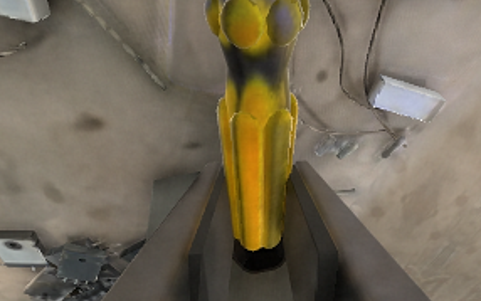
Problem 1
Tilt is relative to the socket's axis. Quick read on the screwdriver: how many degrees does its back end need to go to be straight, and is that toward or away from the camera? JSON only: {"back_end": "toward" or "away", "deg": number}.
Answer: {"back_end": "away", "deg": 2}
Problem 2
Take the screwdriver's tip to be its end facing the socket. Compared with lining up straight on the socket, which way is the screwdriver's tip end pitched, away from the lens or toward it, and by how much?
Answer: Away from the lens, 2°
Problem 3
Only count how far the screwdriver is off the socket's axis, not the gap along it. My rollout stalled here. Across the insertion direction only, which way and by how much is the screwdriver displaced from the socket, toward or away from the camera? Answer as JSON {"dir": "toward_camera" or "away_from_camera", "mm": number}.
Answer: {"dir": "away_from_camera", "mm": 1.6}
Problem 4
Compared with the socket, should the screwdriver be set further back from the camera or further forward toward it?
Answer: Further forward
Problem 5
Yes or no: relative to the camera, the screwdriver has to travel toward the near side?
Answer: Yes
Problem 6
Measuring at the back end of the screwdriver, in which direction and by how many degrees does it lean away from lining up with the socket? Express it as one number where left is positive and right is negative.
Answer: -6°
